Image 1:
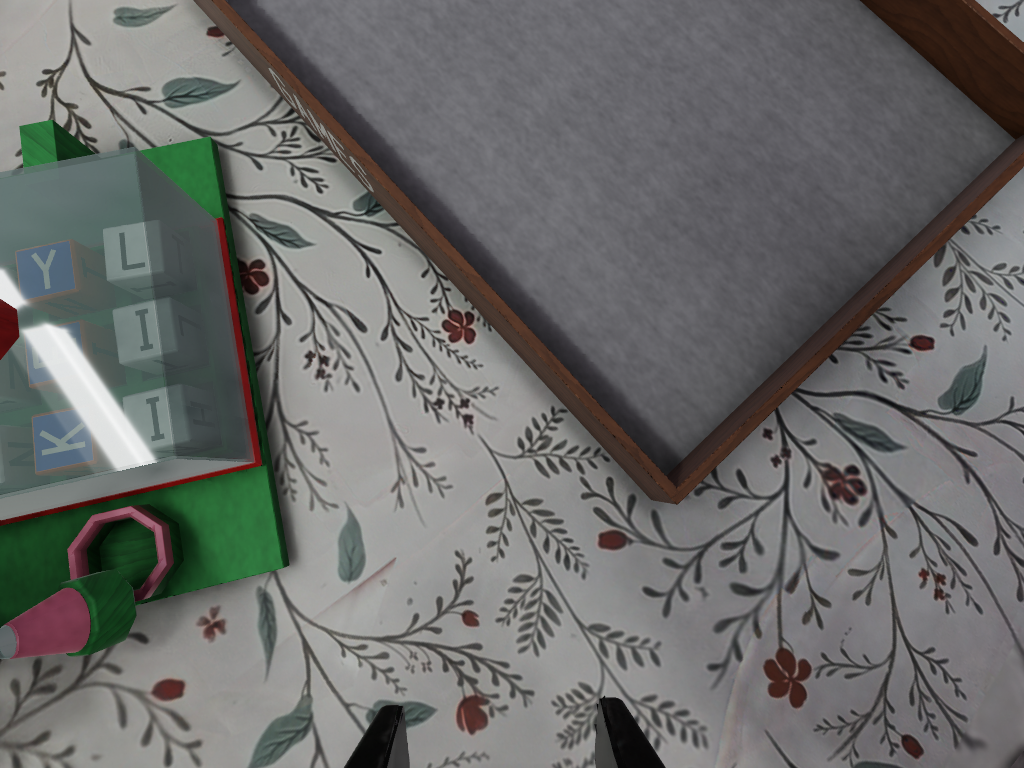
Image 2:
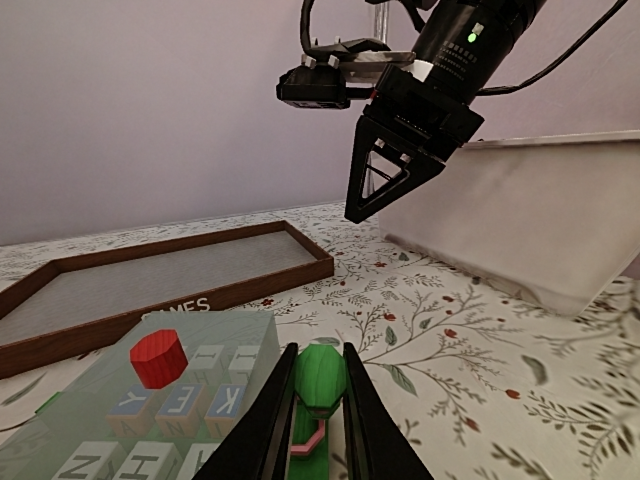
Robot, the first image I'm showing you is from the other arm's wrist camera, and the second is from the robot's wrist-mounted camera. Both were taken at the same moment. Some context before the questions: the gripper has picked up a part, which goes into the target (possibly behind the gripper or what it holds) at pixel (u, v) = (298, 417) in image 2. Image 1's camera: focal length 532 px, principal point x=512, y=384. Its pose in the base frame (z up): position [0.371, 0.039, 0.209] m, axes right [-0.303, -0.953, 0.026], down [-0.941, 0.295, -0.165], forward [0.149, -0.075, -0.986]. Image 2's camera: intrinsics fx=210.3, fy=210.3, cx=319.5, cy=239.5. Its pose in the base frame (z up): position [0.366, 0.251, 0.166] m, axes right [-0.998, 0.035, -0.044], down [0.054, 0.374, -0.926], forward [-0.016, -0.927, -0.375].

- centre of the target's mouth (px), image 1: x=116, y=556
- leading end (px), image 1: x=114, y=604
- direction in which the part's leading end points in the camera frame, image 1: [0.37, 0.02, 0.93]
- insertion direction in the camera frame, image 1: [-0.03, 0.16, 0.99]
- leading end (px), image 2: x=321, y=396
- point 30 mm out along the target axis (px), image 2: x=294, y=384
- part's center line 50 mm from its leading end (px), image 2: x=320, y=379
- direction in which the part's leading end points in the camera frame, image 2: [0.02, 0.69, 0.73]
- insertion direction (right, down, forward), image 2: [0.04, 0.93, 0.38]
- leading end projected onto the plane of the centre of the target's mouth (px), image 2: x=322, y=407
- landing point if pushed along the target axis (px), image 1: x=138, y=596
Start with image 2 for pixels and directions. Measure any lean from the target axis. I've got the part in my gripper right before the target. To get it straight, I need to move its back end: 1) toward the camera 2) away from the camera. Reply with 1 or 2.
2
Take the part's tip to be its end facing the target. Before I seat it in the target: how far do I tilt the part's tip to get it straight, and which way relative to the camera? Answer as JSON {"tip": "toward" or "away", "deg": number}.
{"tip": "toward", "deg": 25}
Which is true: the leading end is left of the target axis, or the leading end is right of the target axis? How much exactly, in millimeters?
right, 15.3 mm
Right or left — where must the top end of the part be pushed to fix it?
It must be pushed to the right.
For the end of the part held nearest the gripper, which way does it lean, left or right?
left
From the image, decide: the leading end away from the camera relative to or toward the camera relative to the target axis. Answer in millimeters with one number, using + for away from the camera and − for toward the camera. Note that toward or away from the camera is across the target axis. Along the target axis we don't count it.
2.6
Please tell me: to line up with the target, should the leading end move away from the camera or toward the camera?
toward
